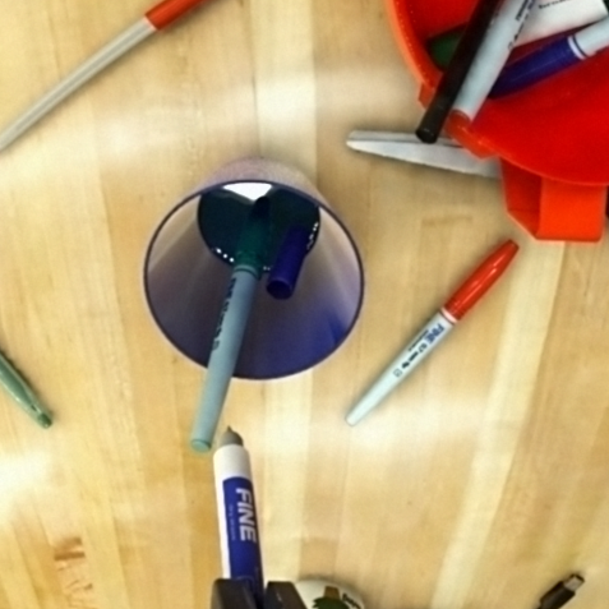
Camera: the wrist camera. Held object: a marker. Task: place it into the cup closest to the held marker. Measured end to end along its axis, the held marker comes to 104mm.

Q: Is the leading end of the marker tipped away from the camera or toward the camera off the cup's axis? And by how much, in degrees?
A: Toward, 7°

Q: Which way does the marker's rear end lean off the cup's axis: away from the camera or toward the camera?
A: Away

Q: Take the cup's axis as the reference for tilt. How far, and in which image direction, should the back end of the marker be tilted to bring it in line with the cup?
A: 9° to the left

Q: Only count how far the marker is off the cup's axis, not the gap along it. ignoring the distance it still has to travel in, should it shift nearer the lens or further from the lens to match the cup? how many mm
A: nearer the lens, 33 mm

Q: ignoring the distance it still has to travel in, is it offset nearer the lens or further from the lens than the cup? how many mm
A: further from the lens, 33 mm

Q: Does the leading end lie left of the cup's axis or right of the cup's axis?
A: Left
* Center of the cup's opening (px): [253, 286]
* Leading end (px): [228, 426]
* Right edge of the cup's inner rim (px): [359, 301]
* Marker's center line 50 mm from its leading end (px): [240, 544]
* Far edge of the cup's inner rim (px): [243, 376]
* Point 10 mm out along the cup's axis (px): [252, 297]
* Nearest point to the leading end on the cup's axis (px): [248, 341]
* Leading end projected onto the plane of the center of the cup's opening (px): [236, 361]
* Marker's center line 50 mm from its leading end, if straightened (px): [215, 528]
